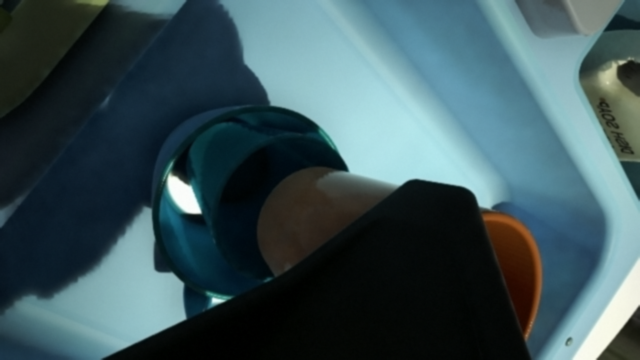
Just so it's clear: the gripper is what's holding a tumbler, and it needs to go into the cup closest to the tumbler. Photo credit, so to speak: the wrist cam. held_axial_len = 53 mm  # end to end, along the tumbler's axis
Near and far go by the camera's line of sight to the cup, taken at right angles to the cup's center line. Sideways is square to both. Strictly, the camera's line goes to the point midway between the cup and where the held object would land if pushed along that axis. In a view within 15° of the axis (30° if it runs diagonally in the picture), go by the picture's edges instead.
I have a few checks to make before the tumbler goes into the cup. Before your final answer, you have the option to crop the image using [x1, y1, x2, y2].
[160, 120, 400, 360]
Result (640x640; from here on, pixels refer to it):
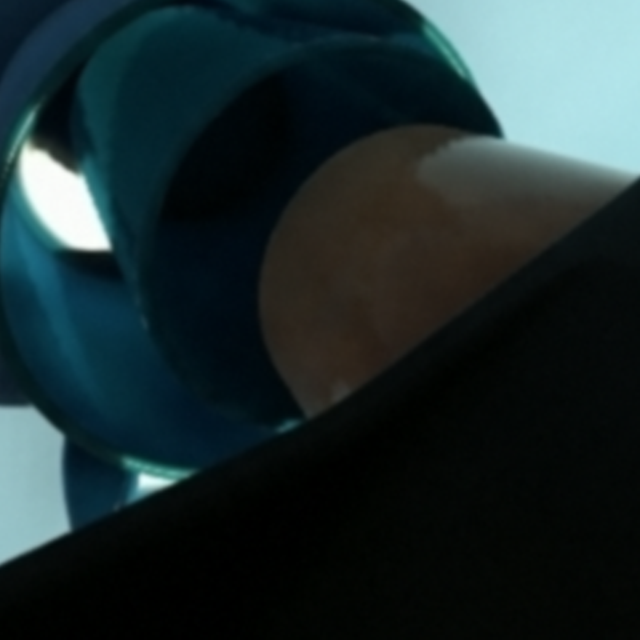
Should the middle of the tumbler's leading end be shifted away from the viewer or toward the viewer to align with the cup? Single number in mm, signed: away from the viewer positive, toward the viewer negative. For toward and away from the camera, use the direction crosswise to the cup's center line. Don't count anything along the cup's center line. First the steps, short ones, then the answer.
Leading end at [398, 271], cup at [344, 243]
Gap along the axis ≈ 3.9 mm
Pushed straight in, it lands at [381, 258]
Its miss has a component of 38.6 px away from the viewer
Scale that way ≈ 8.42 px/mm
Offset = 38.6 / 8.42 = 4.6 mm
So: -4.6
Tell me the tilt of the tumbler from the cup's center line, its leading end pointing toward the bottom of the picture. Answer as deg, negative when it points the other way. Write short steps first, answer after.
Leading end at [398, 271]
10 mm back along its center line: [451, 309]
If it were straight, that would be at [448, 310]
The difference has a component of 2.7 px toward the top of the picture
At about 11.03 px/mm, that's 2.7 / 11.03 = 0.2 mm
Its rear end leans asin(0.2 / 10) = 1° that way, so its leading end points toward the bottom of the picture
So: +1
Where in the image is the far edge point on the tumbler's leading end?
[490, 344]
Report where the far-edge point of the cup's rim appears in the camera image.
[463, 336]
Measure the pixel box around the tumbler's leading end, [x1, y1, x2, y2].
[253, 122, 527, 415]
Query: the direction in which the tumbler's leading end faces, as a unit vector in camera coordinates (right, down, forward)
[-0.50, -0.26, 0.83]
